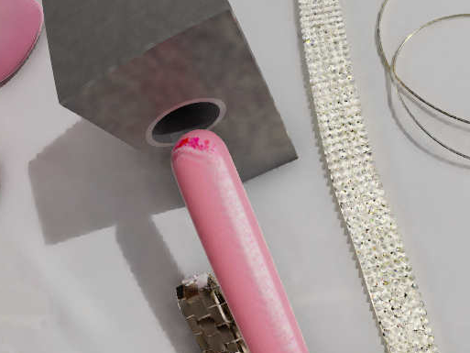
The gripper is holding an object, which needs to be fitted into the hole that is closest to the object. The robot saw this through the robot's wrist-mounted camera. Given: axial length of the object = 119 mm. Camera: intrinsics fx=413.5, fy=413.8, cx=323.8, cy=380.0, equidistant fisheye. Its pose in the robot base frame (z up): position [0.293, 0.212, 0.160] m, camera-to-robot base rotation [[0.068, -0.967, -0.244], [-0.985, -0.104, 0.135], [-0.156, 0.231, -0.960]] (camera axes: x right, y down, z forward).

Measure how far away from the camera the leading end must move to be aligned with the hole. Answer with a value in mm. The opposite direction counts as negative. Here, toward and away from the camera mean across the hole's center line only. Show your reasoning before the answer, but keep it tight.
Leading end at (189, 132), hole at (185, 123)
Gap along the axis ≈ 0.9 mm
Pushed straight in, it lands at (188, 130)
Its miss has a component of 7.2 px away from the camera
Scale that way ≈ 2.16 px/mm
Offset = 7.2 / 2.16 = 3.3 mm
So: -3.3
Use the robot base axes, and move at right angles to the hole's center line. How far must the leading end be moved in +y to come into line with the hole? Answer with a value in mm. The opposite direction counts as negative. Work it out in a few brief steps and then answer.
Move right ≈ 0.1 mm, along [0.42, -0.85, -0.31]
Move away from the camera ≈ -3.3 mm, along [-0.14, 0.28, -0.95]
y: 0.1 × -0.85 + -3.3 × 0.28 = -1.0 mm
So: -1.0
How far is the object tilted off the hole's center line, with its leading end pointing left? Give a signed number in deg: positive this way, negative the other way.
+1
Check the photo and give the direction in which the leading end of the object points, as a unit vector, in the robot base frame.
[0.90, 0.39, 0.21]
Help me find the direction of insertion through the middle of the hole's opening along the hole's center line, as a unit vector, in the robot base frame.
[0.90, 0.44, 0.00]
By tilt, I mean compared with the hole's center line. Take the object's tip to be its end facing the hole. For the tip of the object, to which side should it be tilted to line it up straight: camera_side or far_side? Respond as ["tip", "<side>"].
["tip", "far_side"]
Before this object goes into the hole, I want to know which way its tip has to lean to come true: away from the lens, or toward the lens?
Away from the lens
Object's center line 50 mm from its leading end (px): (272, 331)
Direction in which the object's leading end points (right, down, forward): [-0.35, -0.86, -0.37]
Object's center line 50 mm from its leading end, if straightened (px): (270, 338)
